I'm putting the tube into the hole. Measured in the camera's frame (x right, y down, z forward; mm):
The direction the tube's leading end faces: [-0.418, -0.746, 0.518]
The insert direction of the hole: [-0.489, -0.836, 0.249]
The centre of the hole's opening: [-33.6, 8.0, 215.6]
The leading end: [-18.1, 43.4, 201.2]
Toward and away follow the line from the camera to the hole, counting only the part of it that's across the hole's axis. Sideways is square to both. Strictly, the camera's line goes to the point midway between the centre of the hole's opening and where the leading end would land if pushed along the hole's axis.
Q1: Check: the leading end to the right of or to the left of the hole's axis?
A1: Left
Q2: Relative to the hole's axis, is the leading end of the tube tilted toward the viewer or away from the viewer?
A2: Away
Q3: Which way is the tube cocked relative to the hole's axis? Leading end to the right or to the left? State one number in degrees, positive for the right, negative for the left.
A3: 4
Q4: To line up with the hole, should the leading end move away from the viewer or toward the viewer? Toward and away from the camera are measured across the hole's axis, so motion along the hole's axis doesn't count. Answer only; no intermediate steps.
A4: Away
